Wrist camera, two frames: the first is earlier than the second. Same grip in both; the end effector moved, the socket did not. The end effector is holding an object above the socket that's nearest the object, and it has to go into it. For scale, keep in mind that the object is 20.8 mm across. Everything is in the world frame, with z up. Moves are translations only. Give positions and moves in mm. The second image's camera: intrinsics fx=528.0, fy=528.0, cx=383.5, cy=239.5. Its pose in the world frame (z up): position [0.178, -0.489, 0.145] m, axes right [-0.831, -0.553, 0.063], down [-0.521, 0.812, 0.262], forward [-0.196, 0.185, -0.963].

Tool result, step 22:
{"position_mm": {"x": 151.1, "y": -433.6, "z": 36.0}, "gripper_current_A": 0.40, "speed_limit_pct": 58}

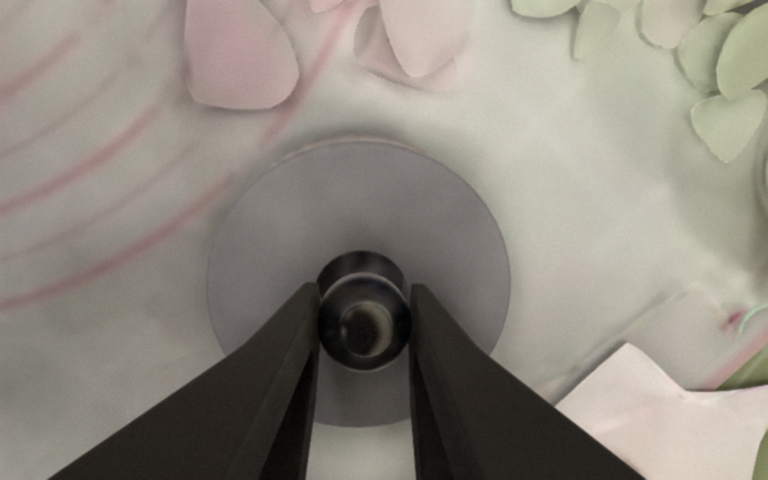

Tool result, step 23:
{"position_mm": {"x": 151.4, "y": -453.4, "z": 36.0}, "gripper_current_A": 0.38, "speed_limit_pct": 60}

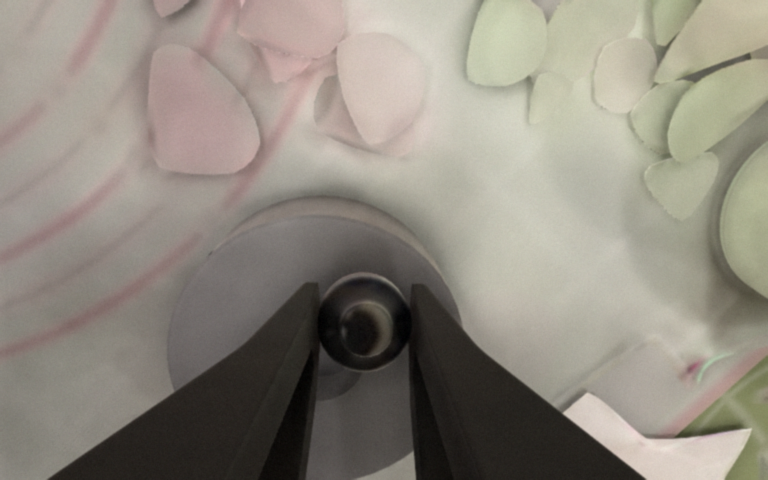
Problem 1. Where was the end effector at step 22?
{"x": 151.1, "y": -433.6, "z": 36.0}
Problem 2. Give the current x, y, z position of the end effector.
{"x": 151.4, "y": -453.4, "z": 36.0}
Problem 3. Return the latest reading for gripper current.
0.38 A
